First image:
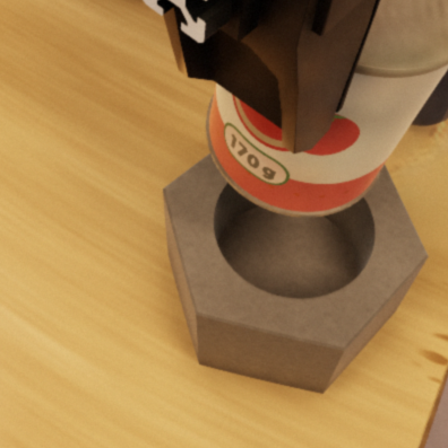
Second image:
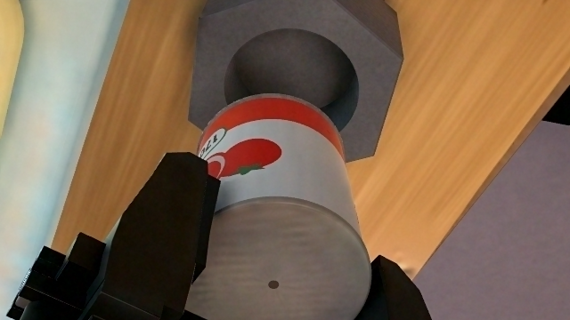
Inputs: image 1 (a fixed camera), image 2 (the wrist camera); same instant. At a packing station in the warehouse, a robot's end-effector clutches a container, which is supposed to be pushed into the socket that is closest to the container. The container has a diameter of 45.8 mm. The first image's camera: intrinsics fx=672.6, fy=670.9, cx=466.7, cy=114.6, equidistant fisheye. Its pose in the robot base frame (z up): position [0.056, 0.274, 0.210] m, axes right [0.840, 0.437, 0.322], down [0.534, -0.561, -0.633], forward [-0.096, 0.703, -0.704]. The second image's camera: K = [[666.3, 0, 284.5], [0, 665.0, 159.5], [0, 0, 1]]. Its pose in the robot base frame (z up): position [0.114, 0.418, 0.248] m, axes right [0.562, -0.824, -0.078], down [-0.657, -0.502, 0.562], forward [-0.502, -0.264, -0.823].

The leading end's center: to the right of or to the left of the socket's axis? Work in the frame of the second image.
left

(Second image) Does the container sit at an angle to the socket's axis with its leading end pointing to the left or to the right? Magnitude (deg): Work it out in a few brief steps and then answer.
Leading end at (270, 160)
50 mm back along its center line: (273, 261)
If it were straight, that would be at (251, 274)
The difference has a component of 19.6 px to the right
At about 4.08 px/mm, that's 19.6 / 4.08 = 4.8 mm
Its rear end leans asin(4.8 / 50) = 6° that way, so its leading end points to the left
So: 6° left

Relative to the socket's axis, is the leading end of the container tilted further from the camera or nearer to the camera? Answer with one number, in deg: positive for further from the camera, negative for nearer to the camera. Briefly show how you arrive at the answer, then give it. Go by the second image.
Leading end at (270, 160)
50 mm back along its center line: (273, 261)
If it were straight, that would be at (251, 274)
The difference has a component of 15.2 px nearer to the camera
At about 2.97 px/mm, that's 15.2 / 2.97 = 5.1 mm
Its rear end leans asin(5.1 / 50) = 6° that way, so its leading end points further from the camera
So: 6

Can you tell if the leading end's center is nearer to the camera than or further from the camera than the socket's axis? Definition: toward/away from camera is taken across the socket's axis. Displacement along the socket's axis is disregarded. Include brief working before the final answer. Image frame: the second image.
The second image: leading end at (270, 160), socket at (291, 91)
The first image: leading end at (297, 133), socket at (295, 223)
Let g be the gap along the axis, d the offset away from the second image's camera, and s the offset to the right in the second image
s ≈ -3.0 mm
In the second image it looks 21.9 mm out along the axis: 0.48 g + 0.88 d + 0.01 s = 21.9
In the first image it looks -4.8 mm across the axis (right is positive): -1.0 d + 0.03 s = -4.8
Solving: g = 37.1 mm, d = 4.7 mm
So: further
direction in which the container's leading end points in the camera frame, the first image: [-0.41, 0.53, 0.74]
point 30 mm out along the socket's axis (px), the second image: (284, 137)
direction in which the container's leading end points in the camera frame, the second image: [-0.03, -0.49, 0.87]
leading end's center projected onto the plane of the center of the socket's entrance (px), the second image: (280, 102)
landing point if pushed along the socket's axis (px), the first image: (281, 211)
